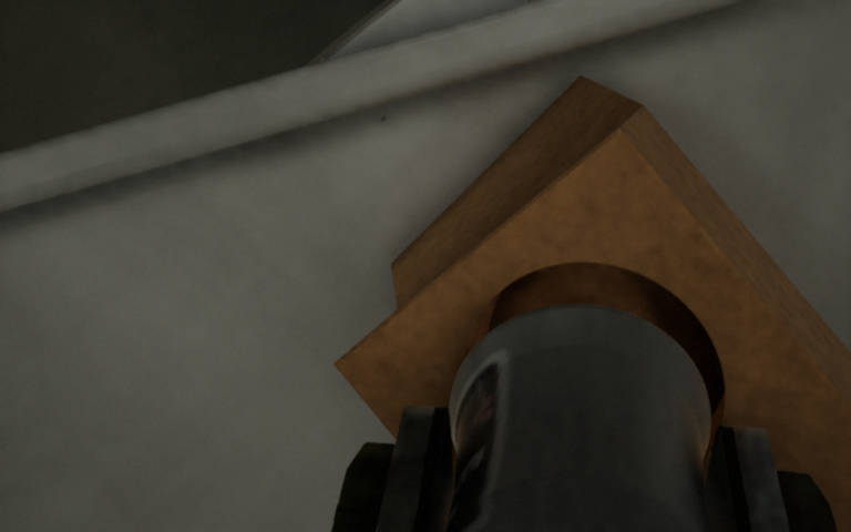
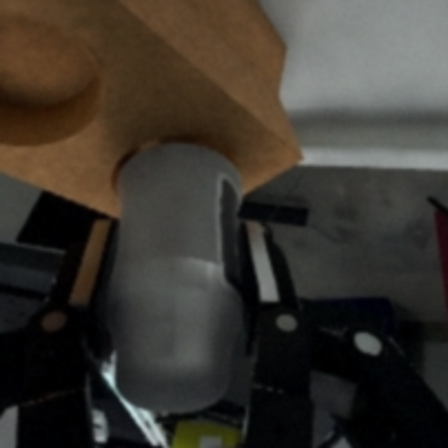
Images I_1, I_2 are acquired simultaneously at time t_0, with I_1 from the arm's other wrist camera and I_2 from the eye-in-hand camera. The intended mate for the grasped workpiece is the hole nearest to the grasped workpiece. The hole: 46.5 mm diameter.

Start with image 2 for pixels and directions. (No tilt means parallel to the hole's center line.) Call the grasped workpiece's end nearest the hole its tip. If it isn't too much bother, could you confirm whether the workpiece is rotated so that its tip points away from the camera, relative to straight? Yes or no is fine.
Yes

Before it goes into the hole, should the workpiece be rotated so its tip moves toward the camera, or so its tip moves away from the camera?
It should be rotated so its tip moves toward the camera.

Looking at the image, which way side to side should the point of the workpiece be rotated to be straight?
Left

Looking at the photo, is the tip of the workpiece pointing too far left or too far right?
It's pointing too far right.

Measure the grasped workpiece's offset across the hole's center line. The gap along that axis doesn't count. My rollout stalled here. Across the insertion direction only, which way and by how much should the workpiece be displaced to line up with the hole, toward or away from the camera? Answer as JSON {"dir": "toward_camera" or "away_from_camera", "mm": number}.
{"dir": "away_from_camera", "mm": 2}

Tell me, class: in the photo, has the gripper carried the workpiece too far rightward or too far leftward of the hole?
It has carried it too far rightward.
